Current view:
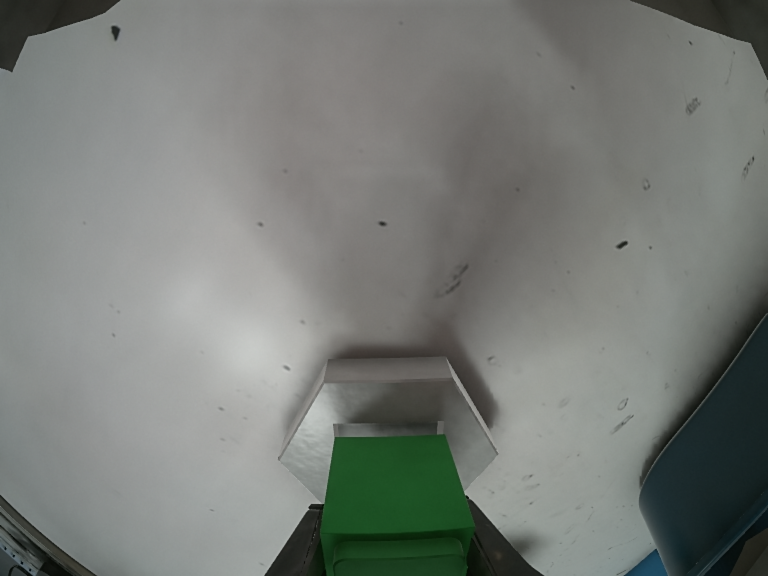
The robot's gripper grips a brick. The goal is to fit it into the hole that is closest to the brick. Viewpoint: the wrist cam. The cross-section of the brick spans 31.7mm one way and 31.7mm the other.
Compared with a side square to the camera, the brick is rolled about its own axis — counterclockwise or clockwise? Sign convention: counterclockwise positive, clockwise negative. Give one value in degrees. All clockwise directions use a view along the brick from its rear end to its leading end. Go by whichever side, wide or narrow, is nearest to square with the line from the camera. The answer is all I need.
-3.0
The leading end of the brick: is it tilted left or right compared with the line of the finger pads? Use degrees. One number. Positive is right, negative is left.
0.3
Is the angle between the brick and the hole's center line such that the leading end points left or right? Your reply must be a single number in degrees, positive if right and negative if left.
-0.8
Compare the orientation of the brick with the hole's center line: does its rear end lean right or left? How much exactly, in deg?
Right, 0.8 deg
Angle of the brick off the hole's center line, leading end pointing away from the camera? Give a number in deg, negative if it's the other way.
7.5
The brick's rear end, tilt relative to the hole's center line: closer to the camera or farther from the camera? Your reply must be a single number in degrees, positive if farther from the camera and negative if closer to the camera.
-7.5
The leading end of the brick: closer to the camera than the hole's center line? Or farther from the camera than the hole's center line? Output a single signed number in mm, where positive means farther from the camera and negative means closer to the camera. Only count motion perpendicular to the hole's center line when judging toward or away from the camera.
-0.8
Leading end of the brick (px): (390, 478)
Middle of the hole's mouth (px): (389, 462)
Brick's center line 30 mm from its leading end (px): (395, 551)
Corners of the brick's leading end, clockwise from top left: (334, 436), (445, 433), (439, 512), (341, 515)
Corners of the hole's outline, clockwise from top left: (332, 423), (444, 420), (437, 493), (341, 496)
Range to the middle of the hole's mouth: 12.8 cm
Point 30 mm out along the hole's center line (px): (392, 537)
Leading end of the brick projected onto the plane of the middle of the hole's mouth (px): (389, 461)
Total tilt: 7.5 deg
